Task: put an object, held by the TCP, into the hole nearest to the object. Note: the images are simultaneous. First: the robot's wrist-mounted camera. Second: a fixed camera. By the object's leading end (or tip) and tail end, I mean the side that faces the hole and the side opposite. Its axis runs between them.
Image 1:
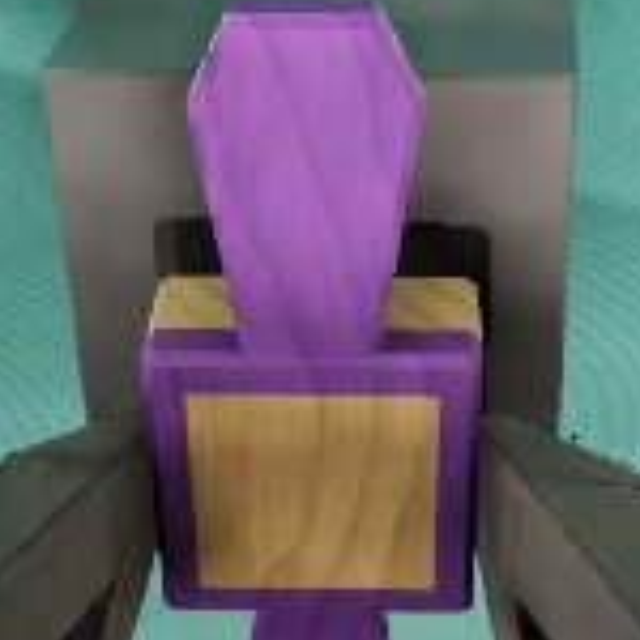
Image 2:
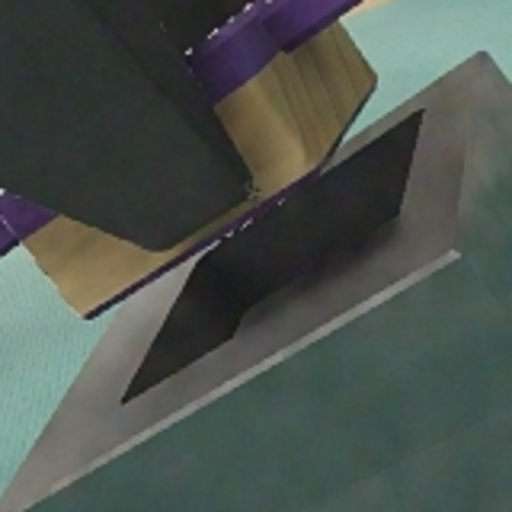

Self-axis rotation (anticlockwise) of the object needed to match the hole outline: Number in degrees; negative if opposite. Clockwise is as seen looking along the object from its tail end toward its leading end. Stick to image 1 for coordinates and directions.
1
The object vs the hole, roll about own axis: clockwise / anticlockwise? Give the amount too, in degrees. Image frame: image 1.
1 deg clockwise
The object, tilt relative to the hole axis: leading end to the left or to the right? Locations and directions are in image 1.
left
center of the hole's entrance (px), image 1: (324, 366)
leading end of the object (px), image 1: (320, 401)
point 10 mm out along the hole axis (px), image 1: (313, 417)
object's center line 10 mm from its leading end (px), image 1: (316, 459)
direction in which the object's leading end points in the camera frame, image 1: [0.04, -0.54, 0.84]
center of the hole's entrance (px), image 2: (277, 250)
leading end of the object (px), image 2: (239, 200)
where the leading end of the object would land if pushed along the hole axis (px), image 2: (278, 248)
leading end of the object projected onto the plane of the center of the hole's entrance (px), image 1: (328, 366)
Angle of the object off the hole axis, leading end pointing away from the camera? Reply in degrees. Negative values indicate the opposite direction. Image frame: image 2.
-4
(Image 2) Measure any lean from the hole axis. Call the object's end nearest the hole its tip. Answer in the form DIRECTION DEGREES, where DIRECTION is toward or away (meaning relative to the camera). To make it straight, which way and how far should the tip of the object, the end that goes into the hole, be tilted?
away 4
